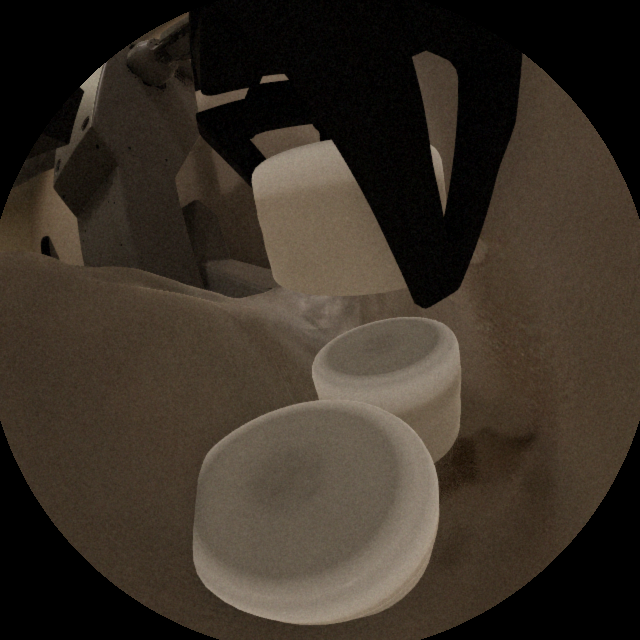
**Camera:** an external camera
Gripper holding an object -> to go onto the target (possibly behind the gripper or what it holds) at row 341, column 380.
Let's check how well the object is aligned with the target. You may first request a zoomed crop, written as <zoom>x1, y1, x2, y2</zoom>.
<zoom>210, 120, 540, 450</zoom>
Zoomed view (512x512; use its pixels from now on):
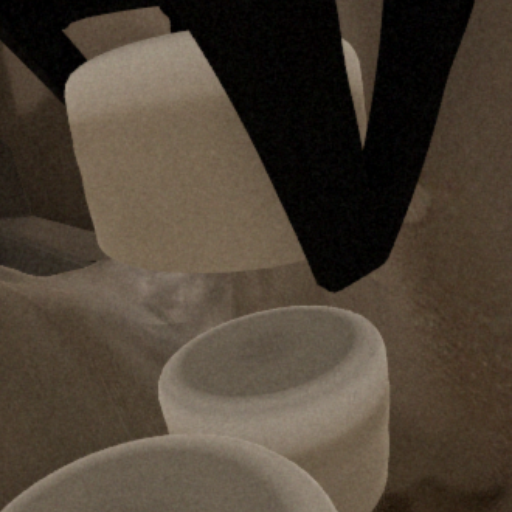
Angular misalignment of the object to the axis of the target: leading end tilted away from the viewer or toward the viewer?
Away
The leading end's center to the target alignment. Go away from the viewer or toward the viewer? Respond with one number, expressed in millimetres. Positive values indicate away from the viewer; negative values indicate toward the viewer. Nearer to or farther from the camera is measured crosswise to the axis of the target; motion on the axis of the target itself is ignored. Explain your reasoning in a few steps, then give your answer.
Leading end at [229, 209], target at [265, 343]
Gap along the axis ≈ 30.1 mm
Pushed straight on, it lands at [264, 345]
Its miss has a component of 1.5 px toward the viewer
Scale that way ≈ 1.81 px/mm
Offset = 1.5 / 1.81 = 0.8 mm
=> 0.8
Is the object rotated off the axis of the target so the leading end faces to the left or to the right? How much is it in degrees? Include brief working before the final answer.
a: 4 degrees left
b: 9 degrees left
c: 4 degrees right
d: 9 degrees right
Leading end at [229, 209]
20 mm back along its center line: [216, 110]
If it were straight, that would be at [200, 117]
The difference has a component of 17.0 px to the right
At about 5.16 px/mm, that's 17.0 / 5.16 = 3.3 mm
Its rear end leans asin(3.3 / 20) = 9° that way, so its leading end points to the left
=> b
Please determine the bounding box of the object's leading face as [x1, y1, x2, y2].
[98, 178, 365, 272]
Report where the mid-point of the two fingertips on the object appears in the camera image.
[248, 232]
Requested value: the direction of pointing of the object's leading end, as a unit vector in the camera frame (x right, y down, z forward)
[0.17, 0.83, 0.54]
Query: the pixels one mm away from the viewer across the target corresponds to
1.8
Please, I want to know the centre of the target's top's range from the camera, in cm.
8.1 cm
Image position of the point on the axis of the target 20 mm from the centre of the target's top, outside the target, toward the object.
[243, 256]
